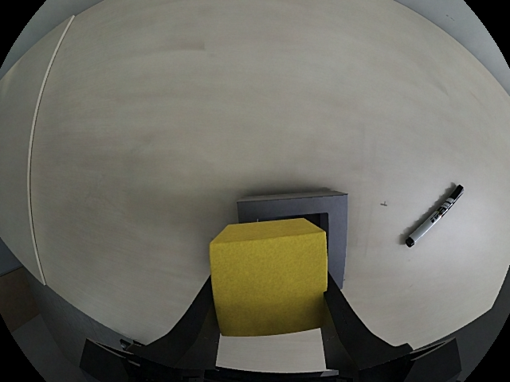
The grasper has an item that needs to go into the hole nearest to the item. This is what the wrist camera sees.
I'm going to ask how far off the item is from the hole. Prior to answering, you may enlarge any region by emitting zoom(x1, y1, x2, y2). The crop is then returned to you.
zoom(180, 172, 390, 382)
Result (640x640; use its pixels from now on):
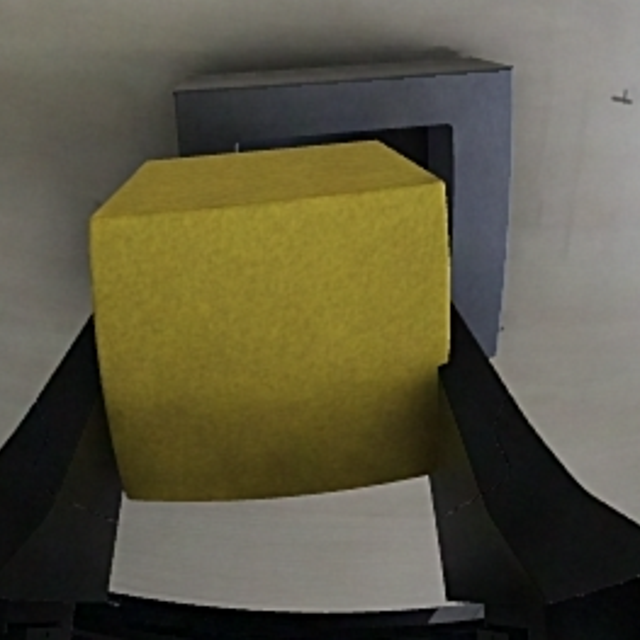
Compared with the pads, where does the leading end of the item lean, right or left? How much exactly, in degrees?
3.3° left
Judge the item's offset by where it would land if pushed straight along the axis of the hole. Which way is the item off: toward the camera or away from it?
Toward the camera, 8.3 mm.
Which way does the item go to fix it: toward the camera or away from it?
Away from the camera, 8.3 mm.
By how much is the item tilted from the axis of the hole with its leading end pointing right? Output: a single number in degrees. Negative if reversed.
-1.1
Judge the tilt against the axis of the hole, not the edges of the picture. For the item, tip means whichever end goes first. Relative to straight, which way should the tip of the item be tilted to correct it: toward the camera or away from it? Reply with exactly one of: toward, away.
toward
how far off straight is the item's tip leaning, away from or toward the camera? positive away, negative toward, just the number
+5.2°
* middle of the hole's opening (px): (348, 236)
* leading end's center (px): (270, 262)
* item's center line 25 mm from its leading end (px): (272, 299)
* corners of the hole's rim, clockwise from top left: (230, 140), (454, 122), (448, 316), (244, 335)
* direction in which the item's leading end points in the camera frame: [0.04, 0.01, 1.00]
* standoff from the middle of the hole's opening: 23.6 mm
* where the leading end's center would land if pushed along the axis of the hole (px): (268, 230)
